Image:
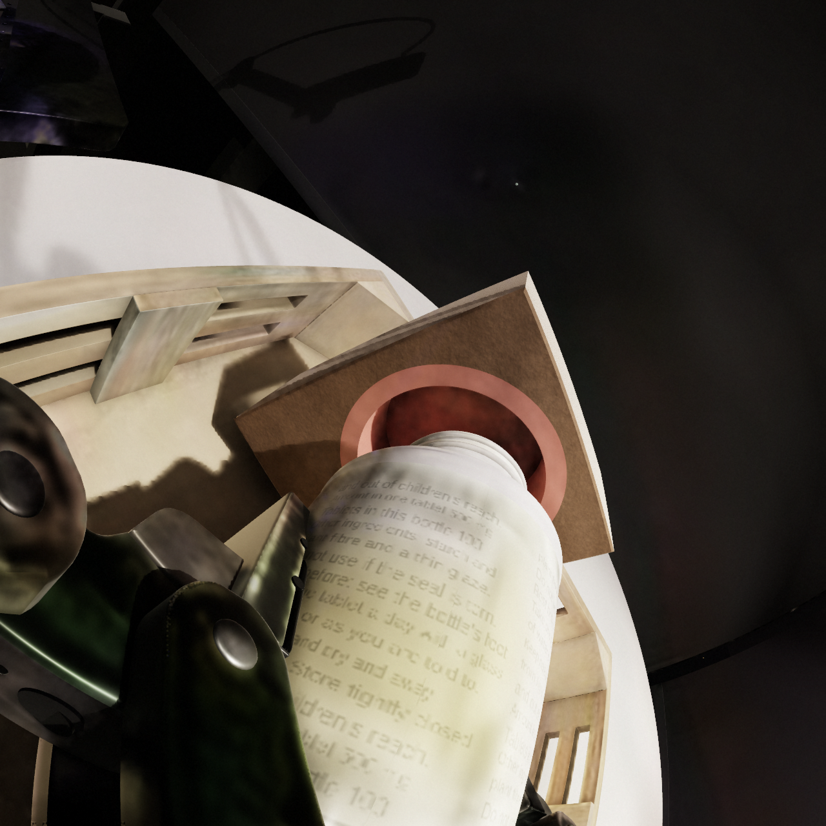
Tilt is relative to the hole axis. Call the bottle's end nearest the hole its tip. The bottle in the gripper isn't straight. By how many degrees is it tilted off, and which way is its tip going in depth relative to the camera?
3°, tip toward the camera
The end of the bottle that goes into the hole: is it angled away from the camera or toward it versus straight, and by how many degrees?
Toward the camera, 3°
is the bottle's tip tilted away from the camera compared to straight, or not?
no
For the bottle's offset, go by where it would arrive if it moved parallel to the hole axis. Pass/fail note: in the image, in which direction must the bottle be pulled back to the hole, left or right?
Left
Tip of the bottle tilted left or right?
Right
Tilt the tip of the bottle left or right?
Left
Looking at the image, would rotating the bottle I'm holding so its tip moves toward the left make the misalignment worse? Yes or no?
No
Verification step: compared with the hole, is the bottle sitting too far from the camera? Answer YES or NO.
NO
